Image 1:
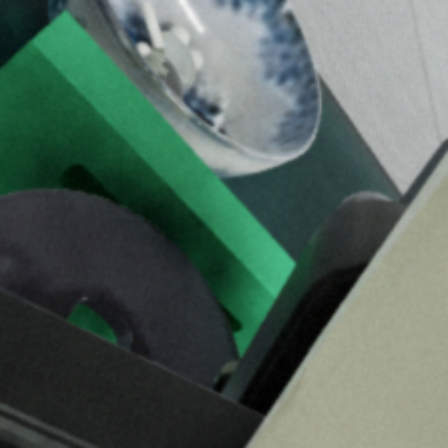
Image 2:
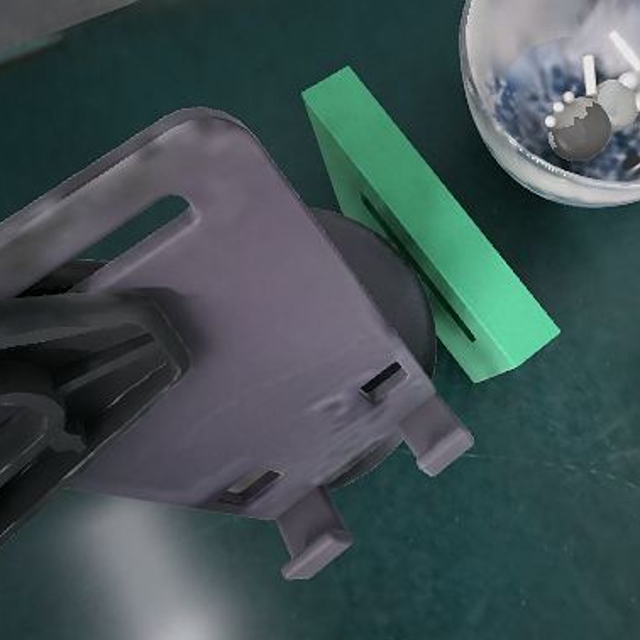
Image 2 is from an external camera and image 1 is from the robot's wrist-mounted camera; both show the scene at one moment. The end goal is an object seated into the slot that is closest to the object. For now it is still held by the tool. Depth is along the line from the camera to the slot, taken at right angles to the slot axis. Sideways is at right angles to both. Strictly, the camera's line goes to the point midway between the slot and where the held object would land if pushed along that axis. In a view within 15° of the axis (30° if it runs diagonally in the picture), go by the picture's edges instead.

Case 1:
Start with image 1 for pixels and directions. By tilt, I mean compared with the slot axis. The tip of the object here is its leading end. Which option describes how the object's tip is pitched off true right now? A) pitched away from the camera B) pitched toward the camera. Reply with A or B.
B
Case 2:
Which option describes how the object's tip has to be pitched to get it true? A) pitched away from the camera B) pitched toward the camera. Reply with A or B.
A
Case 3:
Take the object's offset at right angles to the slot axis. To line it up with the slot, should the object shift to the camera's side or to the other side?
the other side
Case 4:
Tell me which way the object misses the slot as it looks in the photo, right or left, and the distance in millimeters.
Right, 3.1 millimeters
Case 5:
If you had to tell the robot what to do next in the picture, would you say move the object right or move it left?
I'd say move it left.
